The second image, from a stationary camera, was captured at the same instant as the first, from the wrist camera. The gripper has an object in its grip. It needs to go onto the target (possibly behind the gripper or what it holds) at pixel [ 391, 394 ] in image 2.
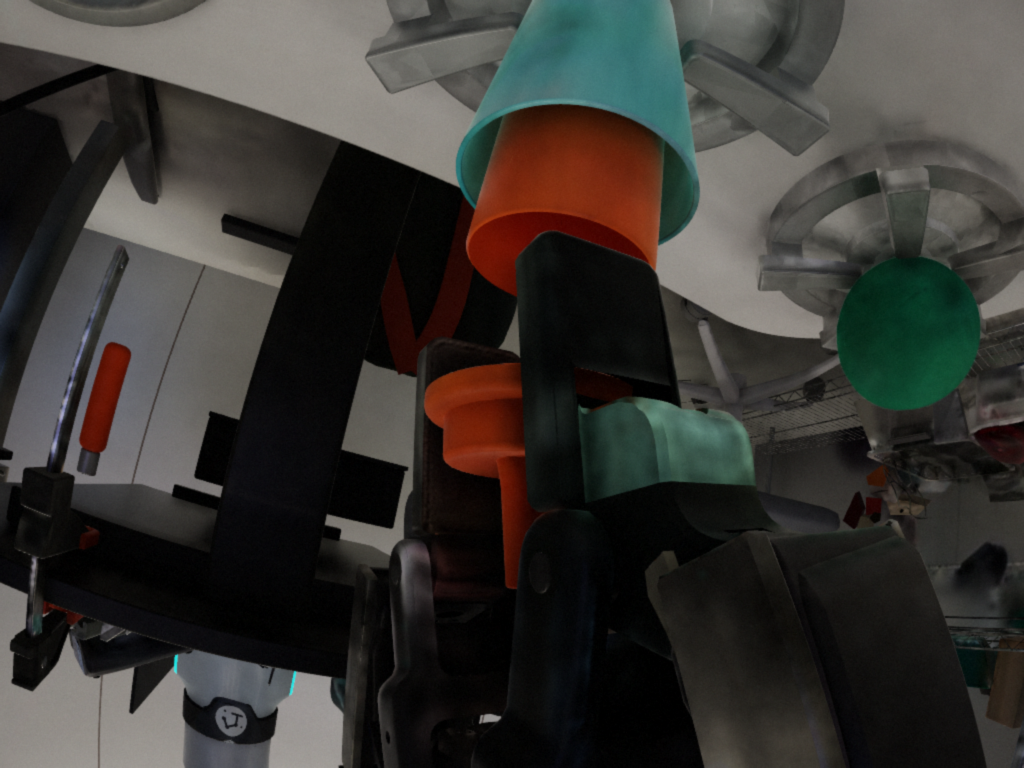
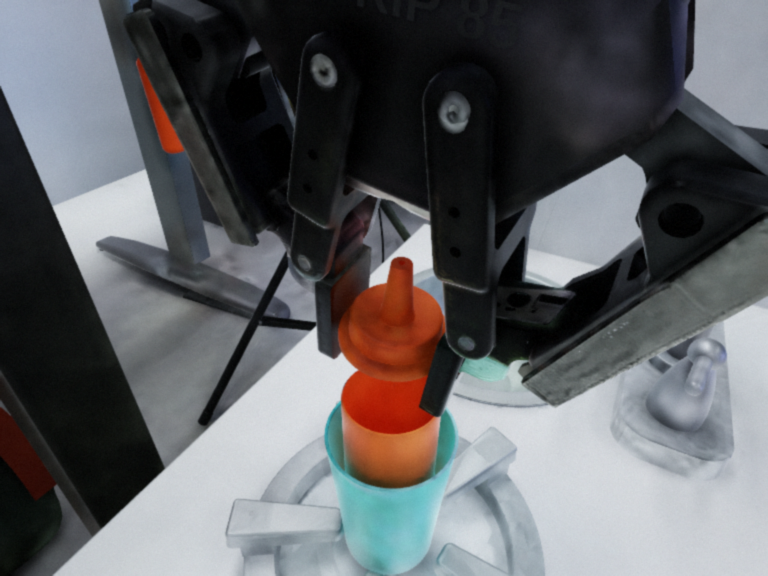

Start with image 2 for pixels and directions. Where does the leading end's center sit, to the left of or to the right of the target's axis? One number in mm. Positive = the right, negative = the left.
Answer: 0.3
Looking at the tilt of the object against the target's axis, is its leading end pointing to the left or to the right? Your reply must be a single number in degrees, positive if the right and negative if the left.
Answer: -2
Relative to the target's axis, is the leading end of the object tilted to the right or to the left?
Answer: left
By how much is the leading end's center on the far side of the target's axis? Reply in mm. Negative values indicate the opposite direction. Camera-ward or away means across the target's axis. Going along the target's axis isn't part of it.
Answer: 0.3
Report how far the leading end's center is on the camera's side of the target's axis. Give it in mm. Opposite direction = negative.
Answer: -0.3
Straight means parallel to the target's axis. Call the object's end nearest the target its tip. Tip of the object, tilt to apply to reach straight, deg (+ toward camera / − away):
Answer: 7°
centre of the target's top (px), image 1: x=559, y=267
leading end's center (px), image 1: x=533, y=402
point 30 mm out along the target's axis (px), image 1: x=531, y=426
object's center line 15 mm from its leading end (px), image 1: x=529, y=493
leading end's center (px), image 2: x=394, y=336
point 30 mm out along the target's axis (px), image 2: x=393, y=327
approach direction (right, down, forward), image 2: [-0.02, 0.82, 0.57]
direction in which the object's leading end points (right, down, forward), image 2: [-0.05, 0.74, 0.67]
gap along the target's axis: 26.0 mm
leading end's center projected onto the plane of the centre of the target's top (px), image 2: x=392, y=393
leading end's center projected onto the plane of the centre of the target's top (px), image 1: x=557, y=266
